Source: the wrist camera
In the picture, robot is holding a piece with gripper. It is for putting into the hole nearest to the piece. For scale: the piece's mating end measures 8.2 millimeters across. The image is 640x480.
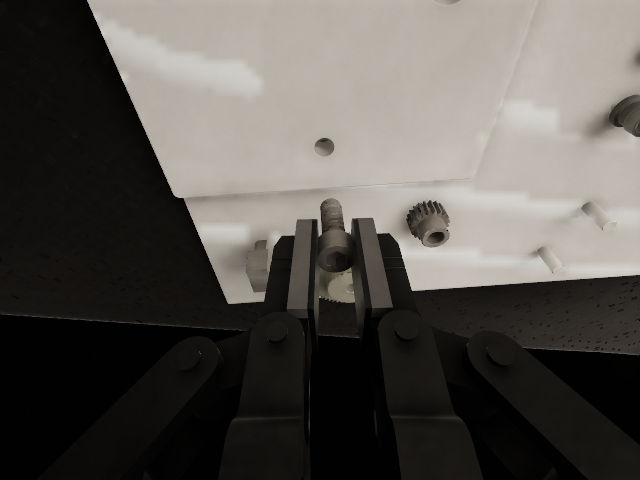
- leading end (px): (330, 206)
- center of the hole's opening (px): (324, 147)
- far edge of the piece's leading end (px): (331, 215)
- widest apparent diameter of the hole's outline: 20 px
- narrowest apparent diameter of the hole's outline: 18 px
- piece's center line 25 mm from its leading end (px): (335, 253)
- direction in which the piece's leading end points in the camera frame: [-0.04, -0.69, 0.73]
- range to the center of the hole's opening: 14.8 cm
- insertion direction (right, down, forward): [-0.06, -0.70, 0.71]
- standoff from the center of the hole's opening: 34.5 mm
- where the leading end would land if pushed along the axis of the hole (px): (324, 160)
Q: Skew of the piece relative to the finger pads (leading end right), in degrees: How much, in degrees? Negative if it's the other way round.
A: -3
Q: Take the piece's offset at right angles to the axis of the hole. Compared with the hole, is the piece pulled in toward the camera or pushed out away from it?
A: Pushed out
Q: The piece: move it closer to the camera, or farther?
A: Closer
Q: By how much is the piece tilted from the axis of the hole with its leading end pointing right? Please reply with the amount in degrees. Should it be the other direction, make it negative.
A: 1
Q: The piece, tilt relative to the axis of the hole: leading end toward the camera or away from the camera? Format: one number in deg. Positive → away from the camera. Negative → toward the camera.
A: 1
